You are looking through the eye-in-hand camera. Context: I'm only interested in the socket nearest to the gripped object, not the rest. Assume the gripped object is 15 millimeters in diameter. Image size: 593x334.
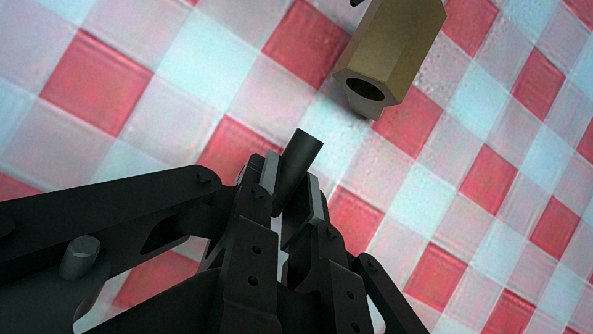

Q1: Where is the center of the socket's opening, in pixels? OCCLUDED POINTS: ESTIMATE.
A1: [364, 89]

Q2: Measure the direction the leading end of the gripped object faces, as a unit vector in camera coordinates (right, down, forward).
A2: [0.51, -0.86, -0.07]

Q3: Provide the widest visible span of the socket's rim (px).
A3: 42

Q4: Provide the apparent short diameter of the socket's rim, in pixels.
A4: 15

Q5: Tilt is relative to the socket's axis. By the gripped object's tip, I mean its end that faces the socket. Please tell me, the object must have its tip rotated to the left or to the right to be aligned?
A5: To the left.

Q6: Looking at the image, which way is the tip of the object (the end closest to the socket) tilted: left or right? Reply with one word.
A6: right

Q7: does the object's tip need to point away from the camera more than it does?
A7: yes

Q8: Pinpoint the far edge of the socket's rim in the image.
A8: [360, 95]

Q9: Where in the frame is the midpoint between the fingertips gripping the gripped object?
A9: [282, 184]

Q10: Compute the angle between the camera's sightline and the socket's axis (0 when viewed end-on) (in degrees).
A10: 70

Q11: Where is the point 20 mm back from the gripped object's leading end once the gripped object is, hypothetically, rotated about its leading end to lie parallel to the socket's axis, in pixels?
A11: [290, 172]

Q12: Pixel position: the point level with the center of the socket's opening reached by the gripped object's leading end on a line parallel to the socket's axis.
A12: [341, 77]

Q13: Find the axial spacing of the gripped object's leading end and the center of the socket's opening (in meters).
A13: 0.0320

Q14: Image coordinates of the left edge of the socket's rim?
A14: [345, 80]

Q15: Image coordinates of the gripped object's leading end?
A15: [310, 135]

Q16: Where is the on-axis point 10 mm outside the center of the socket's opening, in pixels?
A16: [355, 107]

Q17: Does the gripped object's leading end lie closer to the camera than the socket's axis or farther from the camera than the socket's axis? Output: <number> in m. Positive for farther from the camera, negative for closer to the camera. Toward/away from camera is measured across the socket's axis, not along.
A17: -0.0011

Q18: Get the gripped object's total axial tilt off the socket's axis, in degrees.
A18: 7
